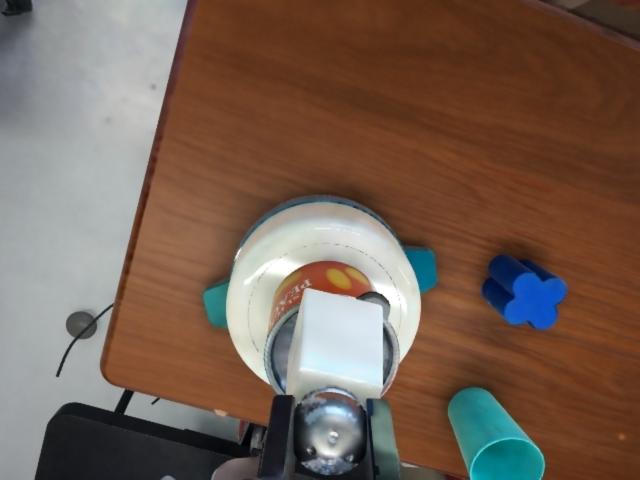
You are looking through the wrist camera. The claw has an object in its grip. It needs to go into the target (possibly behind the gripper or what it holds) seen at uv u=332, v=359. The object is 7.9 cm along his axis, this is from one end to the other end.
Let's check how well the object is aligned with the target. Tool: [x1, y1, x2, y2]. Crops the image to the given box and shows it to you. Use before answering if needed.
[120, 110, 490, 480]
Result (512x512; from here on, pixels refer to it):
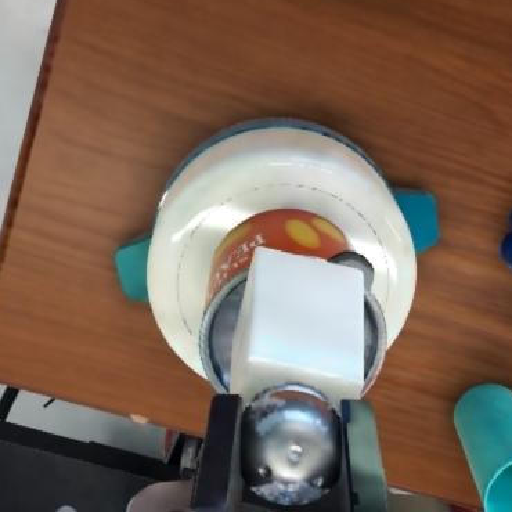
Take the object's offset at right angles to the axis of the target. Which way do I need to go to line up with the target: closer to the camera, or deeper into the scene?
Deeper into the scene.
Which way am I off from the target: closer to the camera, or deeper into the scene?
Closer to the camera.
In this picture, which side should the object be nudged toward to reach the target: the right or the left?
It should be nudged toward the left.
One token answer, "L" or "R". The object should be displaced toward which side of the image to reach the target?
L
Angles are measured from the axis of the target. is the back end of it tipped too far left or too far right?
left
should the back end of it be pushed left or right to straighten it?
right
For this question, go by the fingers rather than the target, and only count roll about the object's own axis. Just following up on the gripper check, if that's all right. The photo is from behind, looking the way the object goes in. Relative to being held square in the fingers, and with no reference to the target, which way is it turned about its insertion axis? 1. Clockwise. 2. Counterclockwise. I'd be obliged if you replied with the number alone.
1
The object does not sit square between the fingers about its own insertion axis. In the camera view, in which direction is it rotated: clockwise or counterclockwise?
Clockwise
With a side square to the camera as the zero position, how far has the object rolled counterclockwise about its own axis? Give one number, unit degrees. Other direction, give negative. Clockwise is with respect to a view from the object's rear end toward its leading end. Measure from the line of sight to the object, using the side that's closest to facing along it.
-11.2
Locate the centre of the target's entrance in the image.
(293, 344)
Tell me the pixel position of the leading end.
(296, 304)
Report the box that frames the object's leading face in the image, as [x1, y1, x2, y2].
[232, 243, 363, 363]
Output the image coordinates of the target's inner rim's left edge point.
(209, 356)
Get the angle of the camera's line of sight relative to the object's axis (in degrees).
26.7
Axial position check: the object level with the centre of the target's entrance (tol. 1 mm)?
no
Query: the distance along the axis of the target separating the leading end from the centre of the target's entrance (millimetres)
7.1
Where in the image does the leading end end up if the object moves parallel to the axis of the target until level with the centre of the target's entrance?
(295, 295)
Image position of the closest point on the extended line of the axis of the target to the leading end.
(295, 355)
